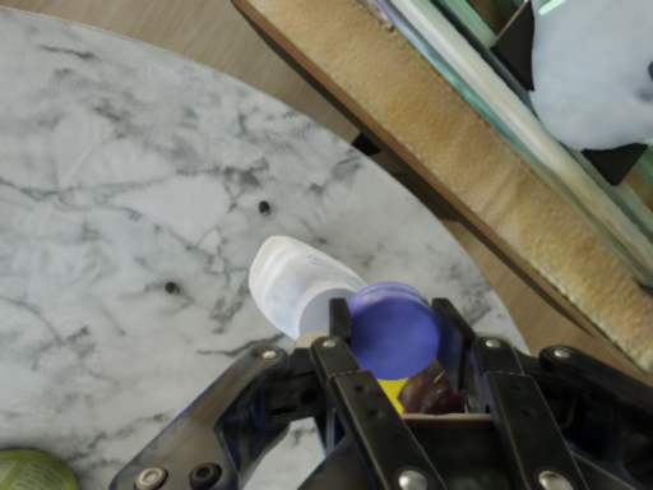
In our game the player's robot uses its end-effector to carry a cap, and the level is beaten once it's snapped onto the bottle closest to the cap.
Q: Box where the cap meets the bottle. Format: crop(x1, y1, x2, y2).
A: crop(190, 220, 420, 450)
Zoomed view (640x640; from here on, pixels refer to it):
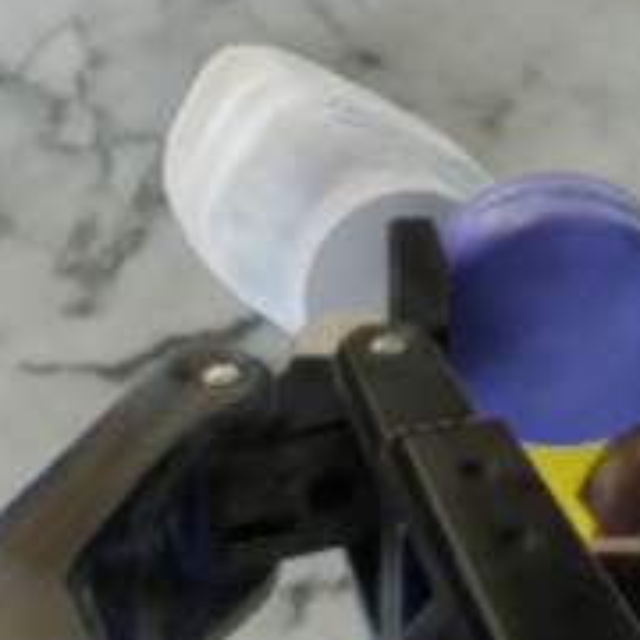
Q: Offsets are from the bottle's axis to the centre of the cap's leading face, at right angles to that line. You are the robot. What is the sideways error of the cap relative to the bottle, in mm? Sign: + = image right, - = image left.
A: +18.7 mm
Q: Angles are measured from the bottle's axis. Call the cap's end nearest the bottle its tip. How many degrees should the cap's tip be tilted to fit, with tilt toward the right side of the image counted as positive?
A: -11°
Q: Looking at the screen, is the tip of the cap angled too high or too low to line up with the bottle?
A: Too high
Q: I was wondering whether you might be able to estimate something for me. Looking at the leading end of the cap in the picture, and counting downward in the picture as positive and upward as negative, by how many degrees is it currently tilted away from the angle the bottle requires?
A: -15°
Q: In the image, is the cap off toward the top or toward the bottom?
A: Top
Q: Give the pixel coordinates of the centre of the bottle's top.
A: [409, 295]
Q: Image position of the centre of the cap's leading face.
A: [549, 284]
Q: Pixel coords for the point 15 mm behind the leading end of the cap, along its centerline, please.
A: [566, 343]
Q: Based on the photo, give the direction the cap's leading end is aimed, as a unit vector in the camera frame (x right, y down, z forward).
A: [-0.01, -0.38, 0.93]
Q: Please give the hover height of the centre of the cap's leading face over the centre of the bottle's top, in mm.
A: 14.3 mm
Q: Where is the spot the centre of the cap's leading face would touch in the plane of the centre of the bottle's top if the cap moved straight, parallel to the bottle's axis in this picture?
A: [518, 257]
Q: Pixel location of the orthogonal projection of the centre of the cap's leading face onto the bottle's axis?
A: [432, 325]
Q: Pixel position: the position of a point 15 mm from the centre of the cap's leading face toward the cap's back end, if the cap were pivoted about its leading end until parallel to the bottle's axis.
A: [589, 317]
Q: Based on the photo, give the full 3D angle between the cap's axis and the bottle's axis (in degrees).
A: 19°
